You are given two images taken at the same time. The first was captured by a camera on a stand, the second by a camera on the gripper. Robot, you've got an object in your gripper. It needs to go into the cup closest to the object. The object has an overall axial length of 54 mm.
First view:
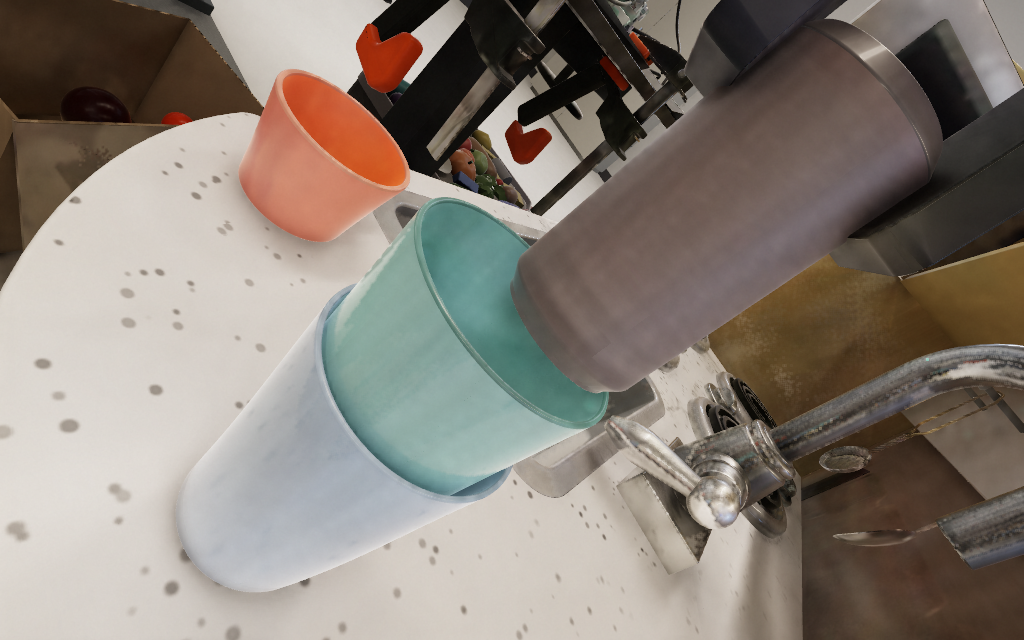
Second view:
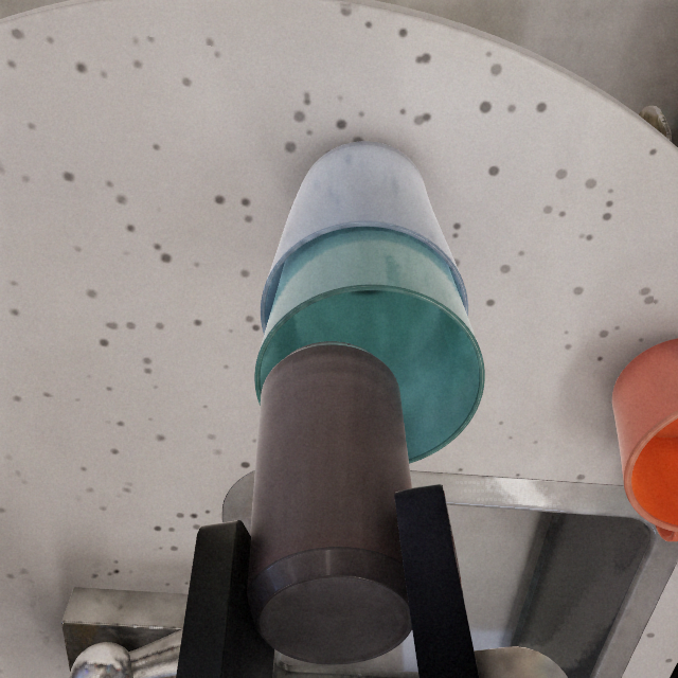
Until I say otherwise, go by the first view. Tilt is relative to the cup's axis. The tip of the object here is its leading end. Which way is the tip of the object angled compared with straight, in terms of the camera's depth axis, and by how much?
Toward the camera, 4°
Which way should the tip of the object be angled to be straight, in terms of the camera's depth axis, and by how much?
Away from the camera, 4°
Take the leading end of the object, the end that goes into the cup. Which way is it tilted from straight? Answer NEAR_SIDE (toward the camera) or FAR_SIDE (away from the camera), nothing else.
NEAR_SIDE
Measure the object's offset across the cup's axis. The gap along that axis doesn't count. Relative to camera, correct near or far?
Far
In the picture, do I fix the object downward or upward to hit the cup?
Fix it upward in the picture.
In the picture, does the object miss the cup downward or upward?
It misses downward in the picture.
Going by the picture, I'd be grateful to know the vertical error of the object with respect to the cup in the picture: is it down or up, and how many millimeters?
Down, 8 mm
